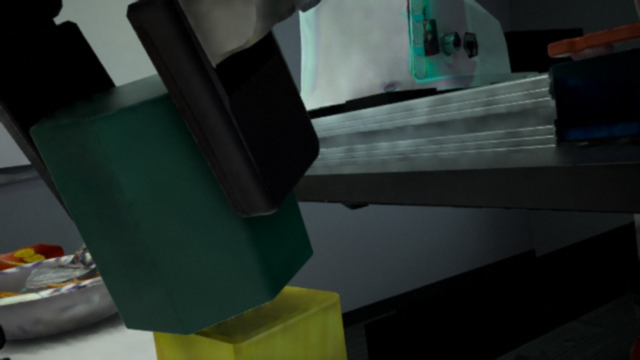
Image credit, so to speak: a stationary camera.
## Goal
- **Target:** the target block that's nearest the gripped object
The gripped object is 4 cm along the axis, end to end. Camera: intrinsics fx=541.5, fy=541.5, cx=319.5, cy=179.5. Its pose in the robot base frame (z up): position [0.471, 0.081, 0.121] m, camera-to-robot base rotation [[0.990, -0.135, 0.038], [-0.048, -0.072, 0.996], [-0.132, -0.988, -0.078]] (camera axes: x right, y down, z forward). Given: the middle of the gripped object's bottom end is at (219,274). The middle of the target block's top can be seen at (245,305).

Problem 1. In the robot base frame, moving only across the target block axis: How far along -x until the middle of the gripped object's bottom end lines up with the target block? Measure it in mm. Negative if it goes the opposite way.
-3.6
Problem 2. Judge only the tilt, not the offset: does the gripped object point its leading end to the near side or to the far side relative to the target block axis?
far side
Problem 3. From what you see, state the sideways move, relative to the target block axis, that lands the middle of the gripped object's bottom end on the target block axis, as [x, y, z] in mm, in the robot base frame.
[3.6, 5.7, 0.0]
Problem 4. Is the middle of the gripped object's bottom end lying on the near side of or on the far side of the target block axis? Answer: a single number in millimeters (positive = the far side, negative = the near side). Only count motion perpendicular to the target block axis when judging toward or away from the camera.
-5.1
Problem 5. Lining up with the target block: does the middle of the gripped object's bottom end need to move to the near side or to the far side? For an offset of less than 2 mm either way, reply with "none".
far side
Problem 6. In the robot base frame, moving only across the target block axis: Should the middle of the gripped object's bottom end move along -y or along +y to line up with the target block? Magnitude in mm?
+y, 5.7 mm
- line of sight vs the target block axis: 74°
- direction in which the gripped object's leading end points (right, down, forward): [0.27, 0.90, 0.33]
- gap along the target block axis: 8.8 mm
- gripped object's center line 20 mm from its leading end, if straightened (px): (205,178)
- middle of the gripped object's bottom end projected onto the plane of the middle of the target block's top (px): (225,316)
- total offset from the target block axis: 6.7 mm
